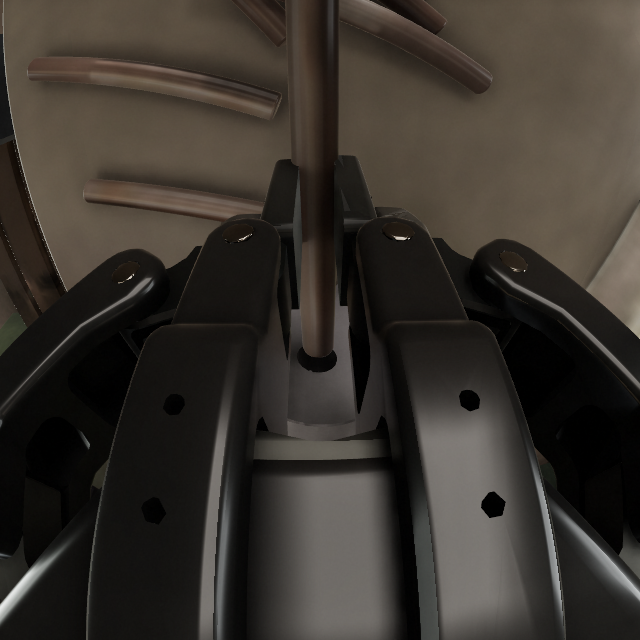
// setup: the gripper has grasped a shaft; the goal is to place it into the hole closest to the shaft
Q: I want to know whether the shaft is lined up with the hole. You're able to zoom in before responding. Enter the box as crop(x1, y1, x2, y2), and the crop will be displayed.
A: crop(260, 280, 390, 410)
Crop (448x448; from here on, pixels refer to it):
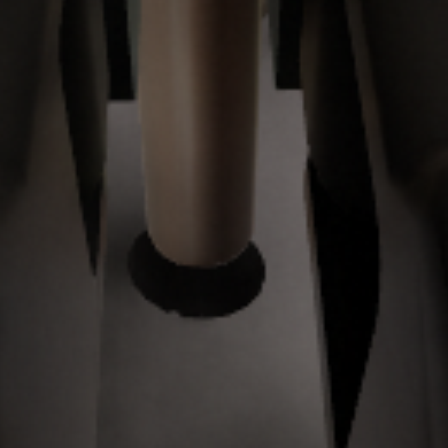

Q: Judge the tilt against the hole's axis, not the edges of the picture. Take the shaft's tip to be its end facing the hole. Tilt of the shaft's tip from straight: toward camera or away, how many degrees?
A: Away, 3.5°

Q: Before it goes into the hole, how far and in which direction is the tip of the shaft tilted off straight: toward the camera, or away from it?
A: 3.5° away from the camera

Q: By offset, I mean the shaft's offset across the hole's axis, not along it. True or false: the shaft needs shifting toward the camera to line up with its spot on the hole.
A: True

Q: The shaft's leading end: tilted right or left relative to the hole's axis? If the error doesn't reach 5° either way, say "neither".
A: Right

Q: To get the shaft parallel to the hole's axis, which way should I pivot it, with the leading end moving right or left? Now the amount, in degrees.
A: Left, 6.6°
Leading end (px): [201, 230]
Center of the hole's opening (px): [196, 265]
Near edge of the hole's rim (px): [188, 318]
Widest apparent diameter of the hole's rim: 138 px
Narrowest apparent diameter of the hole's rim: 101 px
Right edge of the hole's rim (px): [265, 276]
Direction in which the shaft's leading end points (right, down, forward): [0.01, 0.72, 0.69]
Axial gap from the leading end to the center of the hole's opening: 4 mm
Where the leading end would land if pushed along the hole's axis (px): [197, 255]
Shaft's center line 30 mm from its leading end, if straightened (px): [234, 12]
